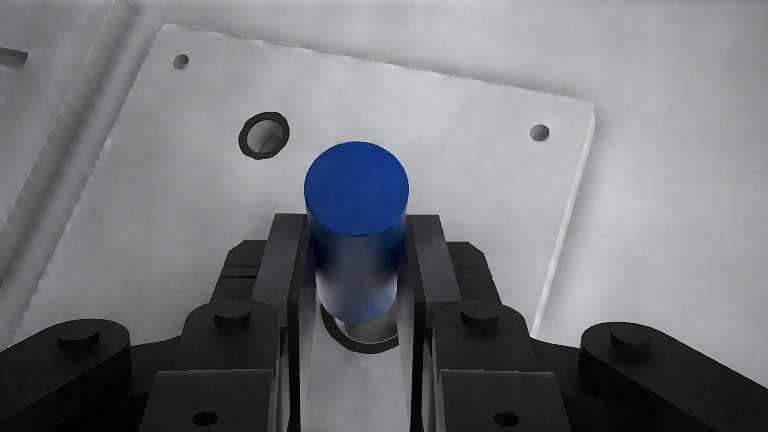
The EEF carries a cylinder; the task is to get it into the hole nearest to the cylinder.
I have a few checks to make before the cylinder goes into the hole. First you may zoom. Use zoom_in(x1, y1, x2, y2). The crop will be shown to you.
zoom_in(190, 140, 470, 420)
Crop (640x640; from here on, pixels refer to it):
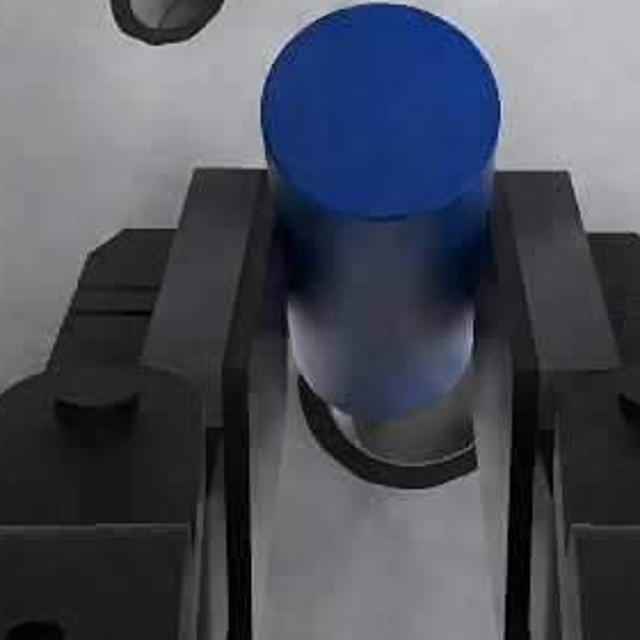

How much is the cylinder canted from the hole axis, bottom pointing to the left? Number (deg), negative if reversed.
13

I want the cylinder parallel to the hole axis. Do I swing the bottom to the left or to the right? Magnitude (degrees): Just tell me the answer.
right, 13°

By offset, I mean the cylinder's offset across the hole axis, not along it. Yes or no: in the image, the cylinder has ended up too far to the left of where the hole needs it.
Yes

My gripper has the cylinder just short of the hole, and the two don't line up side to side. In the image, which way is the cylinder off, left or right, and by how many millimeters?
Left, 2.1 mm

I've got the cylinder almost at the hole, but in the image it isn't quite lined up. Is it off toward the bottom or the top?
top

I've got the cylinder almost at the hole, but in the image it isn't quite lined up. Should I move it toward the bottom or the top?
bottom

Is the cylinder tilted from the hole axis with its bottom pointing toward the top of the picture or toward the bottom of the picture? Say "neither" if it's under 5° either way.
neither

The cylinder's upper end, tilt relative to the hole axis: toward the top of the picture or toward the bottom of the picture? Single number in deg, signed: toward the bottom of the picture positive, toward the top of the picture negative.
1

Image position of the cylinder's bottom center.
(382, 334)

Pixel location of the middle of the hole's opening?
(418, 372)

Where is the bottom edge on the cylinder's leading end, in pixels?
(380, 422)

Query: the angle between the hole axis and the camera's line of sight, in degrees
22°

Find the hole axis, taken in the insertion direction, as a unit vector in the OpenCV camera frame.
[0.21, 0.39, 0.90]

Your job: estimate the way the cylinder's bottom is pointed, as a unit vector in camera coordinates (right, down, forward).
[-0.03, 0.38, 0.93]

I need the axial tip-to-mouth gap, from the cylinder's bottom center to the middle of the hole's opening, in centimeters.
0.56 cm

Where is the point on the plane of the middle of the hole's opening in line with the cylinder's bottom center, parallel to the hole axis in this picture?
(396, 353)

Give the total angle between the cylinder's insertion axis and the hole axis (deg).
14°
